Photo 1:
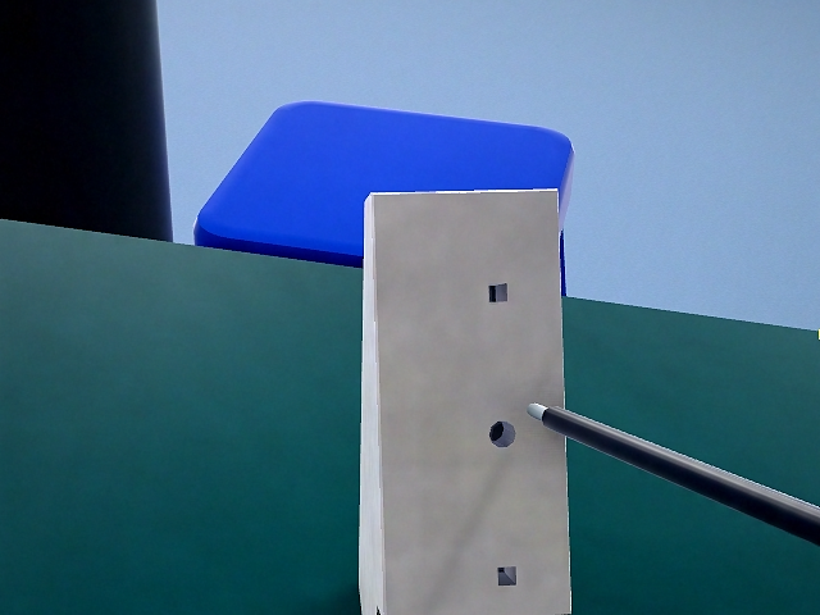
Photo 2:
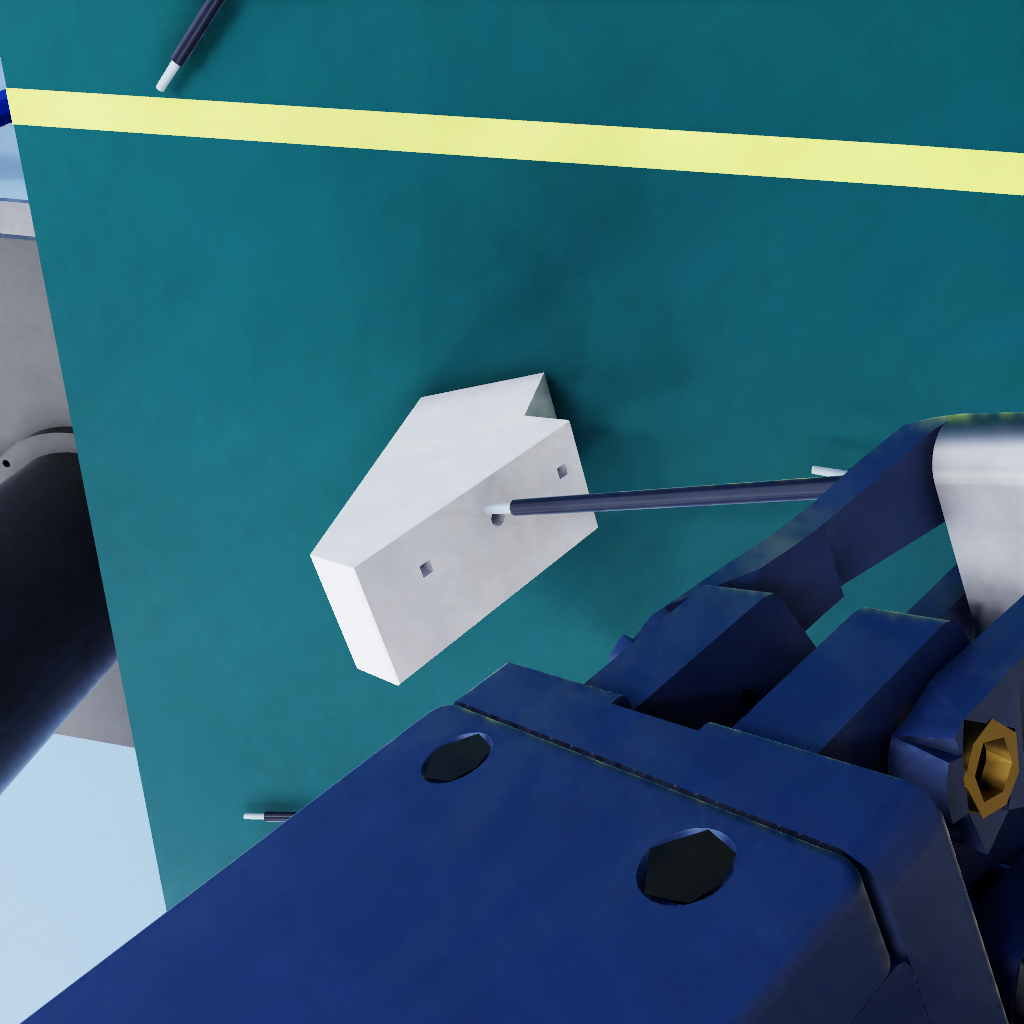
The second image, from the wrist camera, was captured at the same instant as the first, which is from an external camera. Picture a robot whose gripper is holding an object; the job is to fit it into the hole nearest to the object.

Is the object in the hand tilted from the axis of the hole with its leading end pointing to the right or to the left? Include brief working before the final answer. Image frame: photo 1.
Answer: Leading end at [533, 409]
50 mm back along its center line: [651, 459]
If it were straight, that would be at [598, 430]
The difference has a component of 54.7 px to the right
At about 6.85 px/mm, that's 54.7 / 6.85 = 8.0 mm
Its back end leans asin(8.0 / 50) = 9° that way, so its leading end points to the left
Answer: Left
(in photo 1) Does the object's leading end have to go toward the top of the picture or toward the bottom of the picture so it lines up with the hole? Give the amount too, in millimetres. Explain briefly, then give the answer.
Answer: Leading end at [533, 409], hole at [502, 434]
Gap along the axis ≈ 2.6 mm
Pushed straight in, it lands at [530, 408]
Its miss has a component of 25.3 px toward the top of the picture
Scale that way ≈ 5.56 px/mm
Offset = 25.3 / 5.56 = 4.6 mm
Answer: 4.6 mm down
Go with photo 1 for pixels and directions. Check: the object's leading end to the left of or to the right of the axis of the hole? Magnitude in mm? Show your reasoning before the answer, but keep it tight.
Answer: Leading end at [533, 409], hole at [502, 434]
Gap along the axis ≈ 2.6 mm
Pushed straight in, it lands at [530, 408]
Its miss has a component of 27.8 px to the right
Scale that way ≈ 5.48 px/mm
Offset = 27.8 / 5.48 = 5.1 mm
Answer: 5.1 mm right
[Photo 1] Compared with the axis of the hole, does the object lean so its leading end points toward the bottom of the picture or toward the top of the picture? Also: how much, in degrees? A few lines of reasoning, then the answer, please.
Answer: Leading end at [533, 409]
50 mm back along its center line: [651, 459]
If it were straight, that would be at [598, 430]
The difference has a component of 29.3 px toward the bottom of the picture
At about 7.0 px/mm, that's 29.3 / 7.0 = 4.2 mm
Its back end leans asin(4.2 / 50) = 5° that way, so its leading end points toward the top of the picture
Answer: 5° up
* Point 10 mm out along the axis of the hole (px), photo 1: [512, 438]
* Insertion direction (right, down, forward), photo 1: [-0.10, 0.01, 1.00]
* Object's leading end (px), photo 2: [487, 509]
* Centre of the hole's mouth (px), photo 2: [498, 517]
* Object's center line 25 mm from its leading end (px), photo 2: [560, 504]
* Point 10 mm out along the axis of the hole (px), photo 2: [525, 523]
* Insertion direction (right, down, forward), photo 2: [-0.69, -0.14, 0.71]
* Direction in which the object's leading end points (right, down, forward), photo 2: [-0.70, 0.04, 0.72]
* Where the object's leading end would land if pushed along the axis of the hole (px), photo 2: [480, 508]
